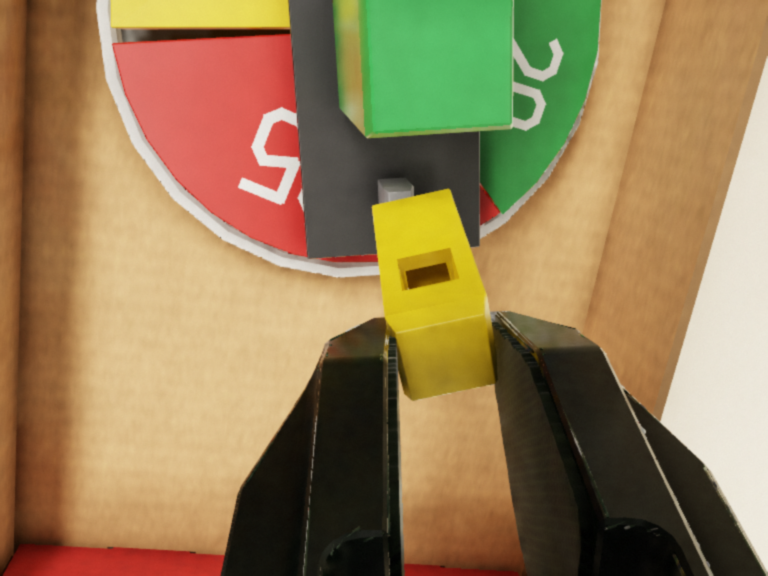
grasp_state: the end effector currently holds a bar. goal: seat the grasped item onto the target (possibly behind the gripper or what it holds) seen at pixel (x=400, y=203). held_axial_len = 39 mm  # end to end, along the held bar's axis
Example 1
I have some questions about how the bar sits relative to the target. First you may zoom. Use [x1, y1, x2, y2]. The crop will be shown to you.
[340, 170, 510, 340]
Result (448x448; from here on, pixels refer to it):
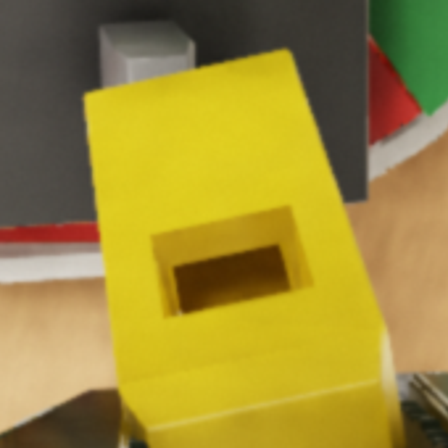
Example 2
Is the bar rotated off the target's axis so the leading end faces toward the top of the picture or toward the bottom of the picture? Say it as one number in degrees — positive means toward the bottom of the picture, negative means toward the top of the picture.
-13
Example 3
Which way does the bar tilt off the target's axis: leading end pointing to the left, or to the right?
Right
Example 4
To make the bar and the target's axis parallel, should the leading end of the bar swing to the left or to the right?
Left
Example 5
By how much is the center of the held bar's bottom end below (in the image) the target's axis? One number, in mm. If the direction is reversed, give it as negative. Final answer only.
0.5
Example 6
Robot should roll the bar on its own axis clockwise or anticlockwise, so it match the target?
clockwise
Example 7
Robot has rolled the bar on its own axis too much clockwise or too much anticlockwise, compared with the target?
anticlockwise
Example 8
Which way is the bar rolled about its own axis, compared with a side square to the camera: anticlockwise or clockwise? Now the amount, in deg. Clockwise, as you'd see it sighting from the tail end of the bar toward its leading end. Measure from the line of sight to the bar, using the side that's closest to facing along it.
1° clockwise
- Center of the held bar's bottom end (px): (205, 161)
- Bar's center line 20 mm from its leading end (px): (239, 312)
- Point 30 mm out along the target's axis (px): (225, 178)
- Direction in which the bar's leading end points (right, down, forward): [-0.06, -0.51, 0.86]
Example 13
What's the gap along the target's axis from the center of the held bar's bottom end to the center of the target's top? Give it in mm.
Hard to tell when looking along the axis: about 19 to 36 mm. A side view would help.
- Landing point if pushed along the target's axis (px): (156, 93)
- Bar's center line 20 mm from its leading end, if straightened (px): (261, 240)
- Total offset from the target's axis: 0.5 mm
